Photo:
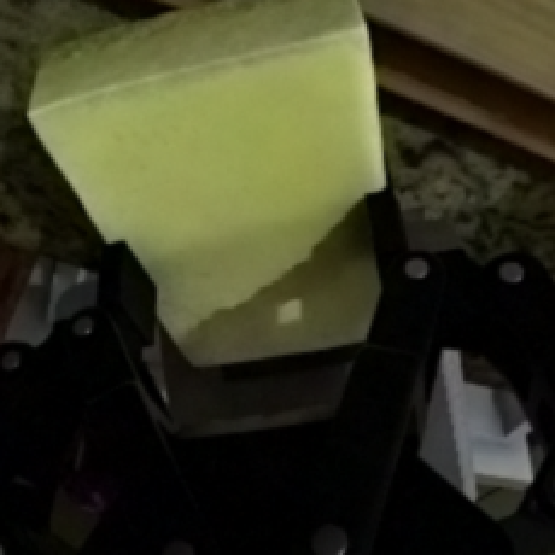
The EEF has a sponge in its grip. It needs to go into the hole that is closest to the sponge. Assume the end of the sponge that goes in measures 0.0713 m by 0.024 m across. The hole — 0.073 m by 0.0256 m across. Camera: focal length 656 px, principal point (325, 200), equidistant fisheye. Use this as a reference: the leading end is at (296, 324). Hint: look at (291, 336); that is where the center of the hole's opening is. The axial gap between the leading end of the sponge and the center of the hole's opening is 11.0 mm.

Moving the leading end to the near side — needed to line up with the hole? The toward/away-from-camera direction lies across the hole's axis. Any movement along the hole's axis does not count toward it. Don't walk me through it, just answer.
No

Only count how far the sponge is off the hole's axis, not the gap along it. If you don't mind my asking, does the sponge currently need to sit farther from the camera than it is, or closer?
farther

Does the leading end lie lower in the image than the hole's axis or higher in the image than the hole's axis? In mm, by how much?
Higher, 4.0 mm

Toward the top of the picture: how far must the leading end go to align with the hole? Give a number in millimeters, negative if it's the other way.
-4.0

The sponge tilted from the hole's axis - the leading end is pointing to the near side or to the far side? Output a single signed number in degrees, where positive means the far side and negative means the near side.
1

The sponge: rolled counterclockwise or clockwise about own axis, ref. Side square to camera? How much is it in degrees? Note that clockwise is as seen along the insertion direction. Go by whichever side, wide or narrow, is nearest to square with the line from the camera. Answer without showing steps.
Clockwise, 13°

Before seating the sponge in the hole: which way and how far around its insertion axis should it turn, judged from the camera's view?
clockwise 3°

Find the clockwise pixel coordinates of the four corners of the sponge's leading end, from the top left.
(194, 313), (394, 275), (407, 334), (195, 372)

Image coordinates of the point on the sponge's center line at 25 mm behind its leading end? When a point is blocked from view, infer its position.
(279, 284)

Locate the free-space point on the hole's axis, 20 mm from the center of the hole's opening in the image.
(270, 332)

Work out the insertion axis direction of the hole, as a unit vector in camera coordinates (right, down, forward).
[0.28, 0.25, 0.92]

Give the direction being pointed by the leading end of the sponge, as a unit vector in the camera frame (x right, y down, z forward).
[0.16, 0.64, 0.76]

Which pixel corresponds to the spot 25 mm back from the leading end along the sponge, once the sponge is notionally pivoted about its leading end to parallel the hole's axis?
(268, 318)

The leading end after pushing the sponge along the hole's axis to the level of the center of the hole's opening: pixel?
(306, 327)
